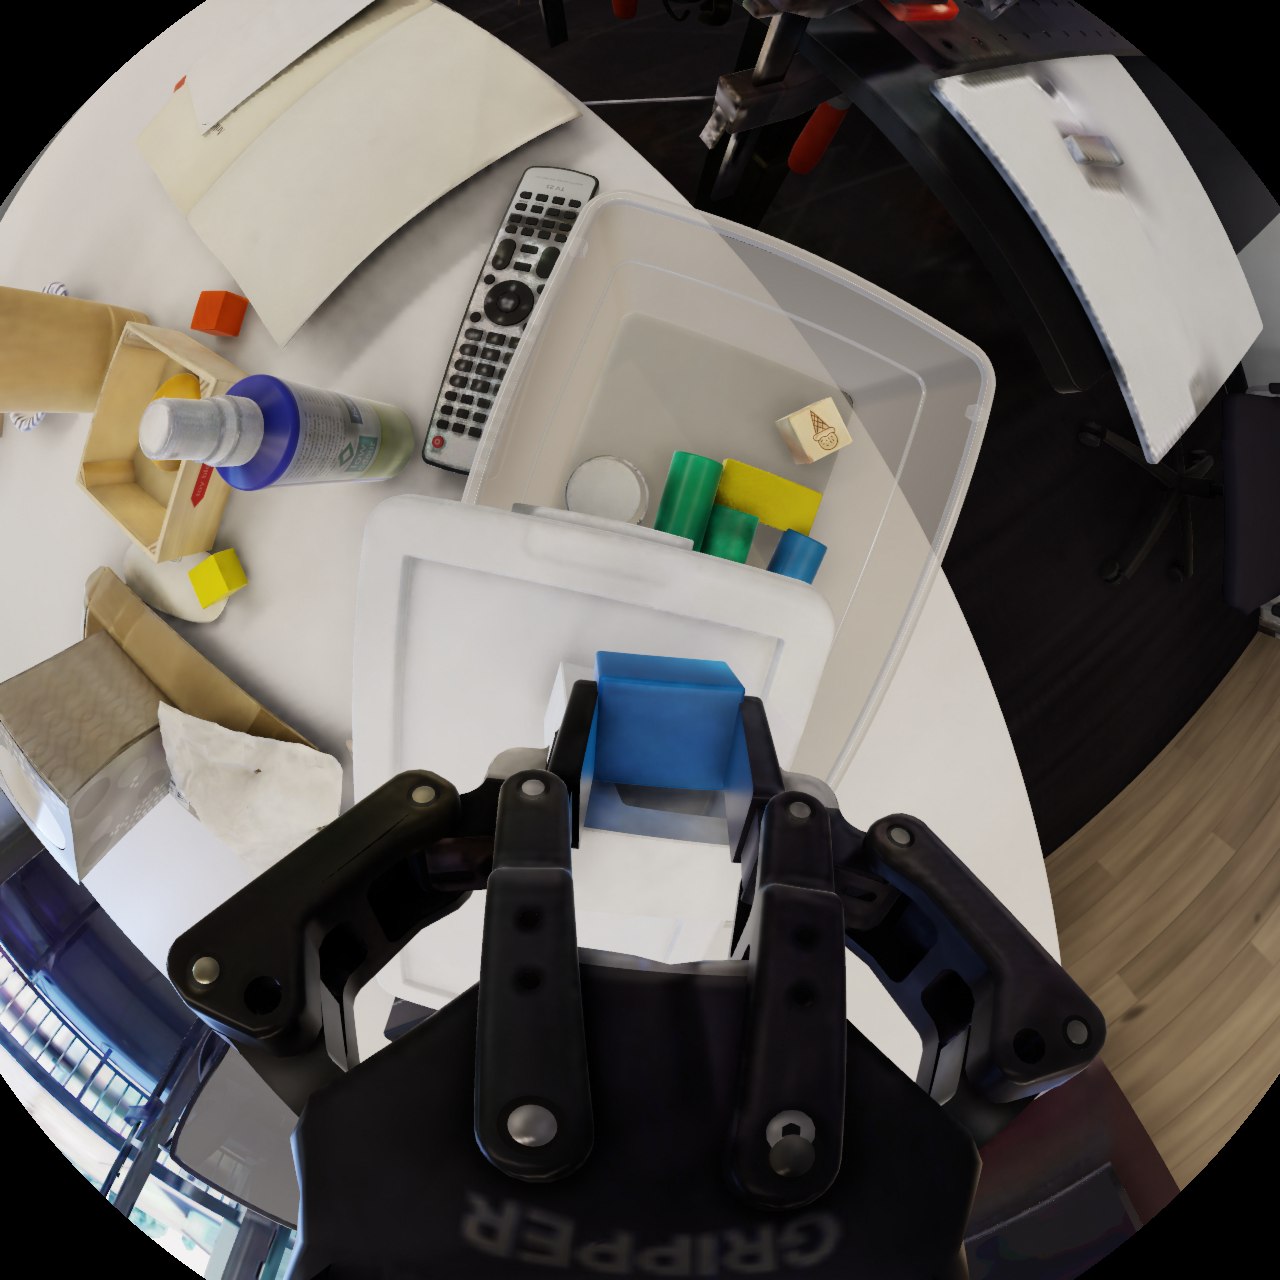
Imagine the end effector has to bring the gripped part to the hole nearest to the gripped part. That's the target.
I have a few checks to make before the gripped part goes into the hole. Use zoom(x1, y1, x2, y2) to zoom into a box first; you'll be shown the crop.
zoom(520, 590, 880, 950)
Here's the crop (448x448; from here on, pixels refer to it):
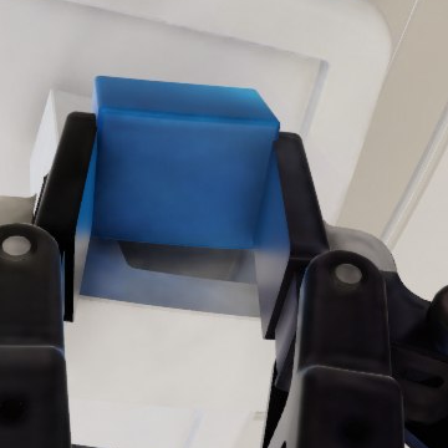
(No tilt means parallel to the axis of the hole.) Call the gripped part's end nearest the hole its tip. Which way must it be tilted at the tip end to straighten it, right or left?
left
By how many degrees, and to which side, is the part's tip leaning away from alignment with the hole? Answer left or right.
11 degrees, right
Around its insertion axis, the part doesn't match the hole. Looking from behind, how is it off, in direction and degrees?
Clockwise by 10°
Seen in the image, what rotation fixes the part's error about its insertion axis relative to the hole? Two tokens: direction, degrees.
anticlockwise 10
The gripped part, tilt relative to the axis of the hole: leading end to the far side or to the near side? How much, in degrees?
6° to the far side
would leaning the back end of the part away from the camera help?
yes
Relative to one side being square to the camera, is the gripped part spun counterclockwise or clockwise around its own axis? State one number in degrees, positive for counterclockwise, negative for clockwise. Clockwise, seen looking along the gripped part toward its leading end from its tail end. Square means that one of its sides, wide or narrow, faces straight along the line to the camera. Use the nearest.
6
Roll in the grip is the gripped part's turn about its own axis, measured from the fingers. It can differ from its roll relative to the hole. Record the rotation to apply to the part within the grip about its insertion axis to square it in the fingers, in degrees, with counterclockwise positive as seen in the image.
-2°
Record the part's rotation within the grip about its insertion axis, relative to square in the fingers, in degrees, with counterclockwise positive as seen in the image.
+2°
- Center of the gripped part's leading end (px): [166, 224]
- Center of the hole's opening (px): [194, 253]
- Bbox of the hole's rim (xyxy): [107, 218, 280, 285]
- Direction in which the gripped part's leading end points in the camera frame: [-0.10, 0.94, 0.34]
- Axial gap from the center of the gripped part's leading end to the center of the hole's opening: 4.9 mm
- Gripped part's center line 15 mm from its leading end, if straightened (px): [189, 164]
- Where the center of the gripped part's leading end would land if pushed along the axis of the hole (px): [159, 242]
